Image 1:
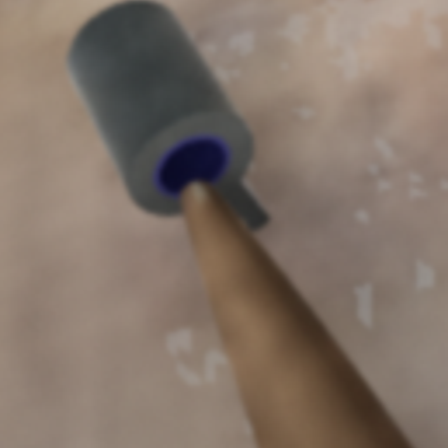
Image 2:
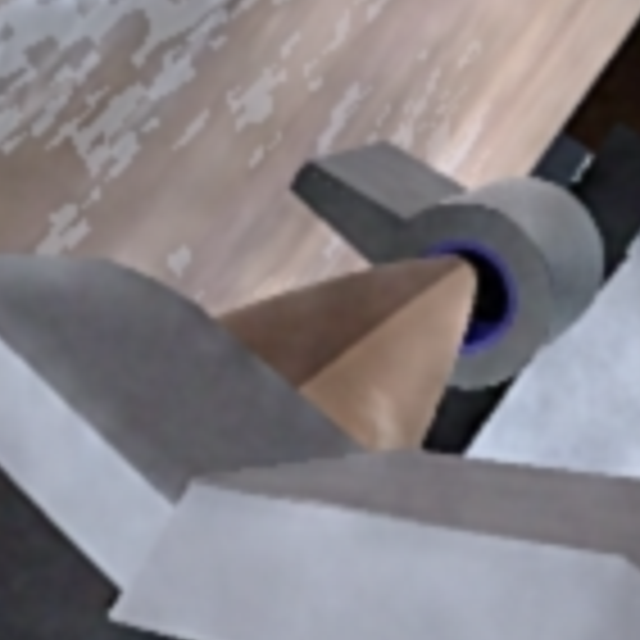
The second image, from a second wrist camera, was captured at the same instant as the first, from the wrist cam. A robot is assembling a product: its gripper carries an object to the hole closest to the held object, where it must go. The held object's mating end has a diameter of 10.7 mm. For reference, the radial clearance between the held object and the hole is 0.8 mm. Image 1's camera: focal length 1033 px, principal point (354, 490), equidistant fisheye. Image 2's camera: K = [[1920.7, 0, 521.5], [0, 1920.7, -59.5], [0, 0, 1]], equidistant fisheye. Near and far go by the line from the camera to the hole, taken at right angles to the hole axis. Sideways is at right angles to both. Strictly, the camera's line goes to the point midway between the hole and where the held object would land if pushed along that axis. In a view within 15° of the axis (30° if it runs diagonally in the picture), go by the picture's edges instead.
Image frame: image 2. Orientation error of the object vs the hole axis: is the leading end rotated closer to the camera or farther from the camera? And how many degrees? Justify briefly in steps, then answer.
If it were straight, the object would be seen about 17° from end-on
It's seen about 15° from end-on
Its tail end leans 17 - 15 = 2° closer to the camera, so its leading end points farther from the camera
So: Farther, 2°
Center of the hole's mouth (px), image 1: (192, 167)
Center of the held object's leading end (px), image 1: (194, 190)
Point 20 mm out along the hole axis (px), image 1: (237, 246)
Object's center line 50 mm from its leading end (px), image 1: (309, 409)
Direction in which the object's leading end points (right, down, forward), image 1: [-0.43, -0.80, 0.42]
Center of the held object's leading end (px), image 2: (453, 278)
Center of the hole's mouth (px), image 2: (460, 297)
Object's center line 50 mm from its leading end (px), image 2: (354, 366)
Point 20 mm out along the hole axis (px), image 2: (418, 323)
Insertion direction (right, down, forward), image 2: [0.22, 0.03, 0.98]
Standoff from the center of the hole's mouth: 3.0 mm
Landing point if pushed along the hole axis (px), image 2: (459, 275)
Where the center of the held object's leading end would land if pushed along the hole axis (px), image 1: (187, 179)
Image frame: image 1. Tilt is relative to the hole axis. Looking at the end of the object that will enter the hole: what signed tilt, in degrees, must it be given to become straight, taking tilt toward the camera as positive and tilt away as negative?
3°
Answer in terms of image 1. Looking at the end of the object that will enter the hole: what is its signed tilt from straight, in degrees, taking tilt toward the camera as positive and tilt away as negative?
-3°
